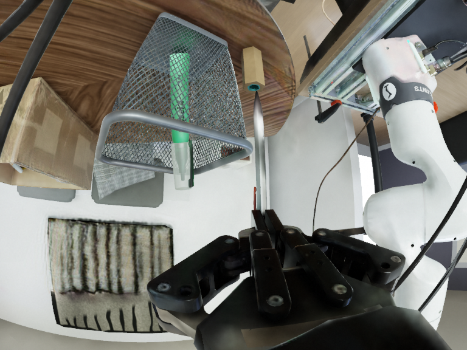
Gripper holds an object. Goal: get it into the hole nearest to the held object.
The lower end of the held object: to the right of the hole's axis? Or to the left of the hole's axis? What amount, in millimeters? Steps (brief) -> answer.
Leading end at (256, 91), hole at (253, 87)
Gap along the axis ≈ 2.2 mm
Pushed straight in, it lands at (256, 89)
Its miss has a component of 2.5 px right
Scale that way ≈ 1.13 px/mm
Offset = 2.5 / 1.13 = 2.2 mm
Answer: Right, 2.2 mm
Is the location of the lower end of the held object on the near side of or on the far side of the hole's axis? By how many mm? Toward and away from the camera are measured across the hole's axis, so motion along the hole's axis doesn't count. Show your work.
Leading end at (256, 91), hole at (253, 87)
Gap along the axis ≈ 2.2 mm
Pushed straight in, it lands at (256, 89)
Its miss has a component of 1.9 px to the far side
Scale that way ≈ 0.62 px/mm
Offset = 1.9 / 0.62 = 3.1 mm
Answer: Far side, 3.1 mm
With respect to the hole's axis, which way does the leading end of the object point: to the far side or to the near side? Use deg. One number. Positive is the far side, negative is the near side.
-5
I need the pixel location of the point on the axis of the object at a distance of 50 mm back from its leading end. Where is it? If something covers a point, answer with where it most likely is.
(259, 145)
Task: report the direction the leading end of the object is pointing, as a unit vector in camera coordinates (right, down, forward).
[-0.02, -0.99, 0.11]
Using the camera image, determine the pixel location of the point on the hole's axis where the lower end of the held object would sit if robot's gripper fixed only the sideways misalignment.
(254, 89)
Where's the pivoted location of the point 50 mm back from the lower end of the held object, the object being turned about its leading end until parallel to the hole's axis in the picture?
(260, 143)
